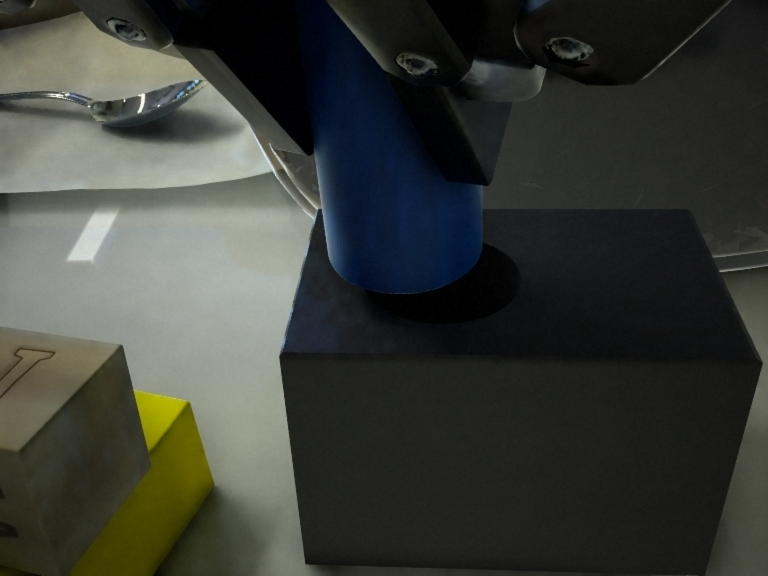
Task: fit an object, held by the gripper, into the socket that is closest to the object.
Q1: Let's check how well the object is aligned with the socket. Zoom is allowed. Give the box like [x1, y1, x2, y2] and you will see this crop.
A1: [200, 0, 600, 400]
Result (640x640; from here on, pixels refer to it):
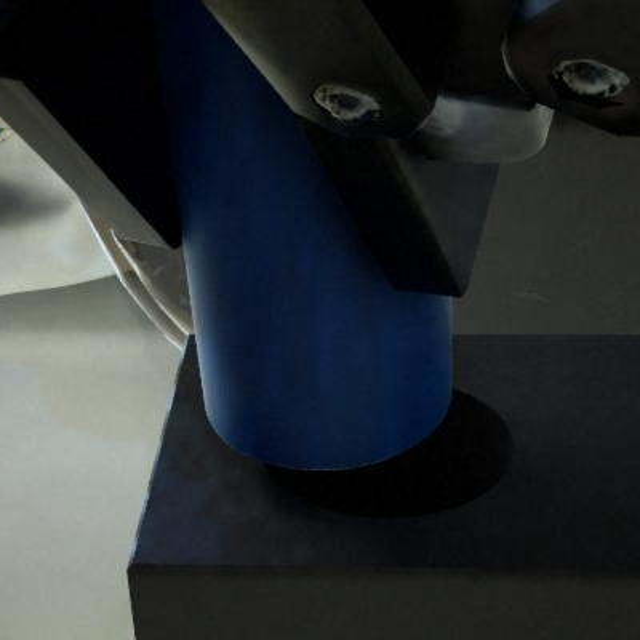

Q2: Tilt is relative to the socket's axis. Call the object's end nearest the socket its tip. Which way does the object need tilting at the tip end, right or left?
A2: Left

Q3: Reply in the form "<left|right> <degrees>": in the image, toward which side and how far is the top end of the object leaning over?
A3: left 2
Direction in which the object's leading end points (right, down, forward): [0.07, 0.78, 0.62]
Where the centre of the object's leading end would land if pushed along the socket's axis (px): [328, 450]

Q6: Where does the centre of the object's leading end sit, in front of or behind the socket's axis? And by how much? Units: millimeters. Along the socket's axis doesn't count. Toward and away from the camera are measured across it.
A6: In front, 1.7 mm
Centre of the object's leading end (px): [327, 395]
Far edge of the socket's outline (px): [383, 377]
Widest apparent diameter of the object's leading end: 246 px
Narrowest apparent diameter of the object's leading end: 144 px

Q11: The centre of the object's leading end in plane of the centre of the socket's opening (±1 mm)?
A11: No

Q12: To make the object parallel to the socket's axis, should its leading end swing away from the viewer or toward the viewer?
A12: Toward
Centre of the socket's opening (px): [386, 442]
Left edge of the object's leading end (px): [204, 400]
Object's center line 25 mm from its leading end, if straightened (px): [323, 197]
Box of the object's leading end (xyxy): [205, 328, 451, 472]
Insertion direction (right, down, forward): [0.03, 0.83, 0.56]
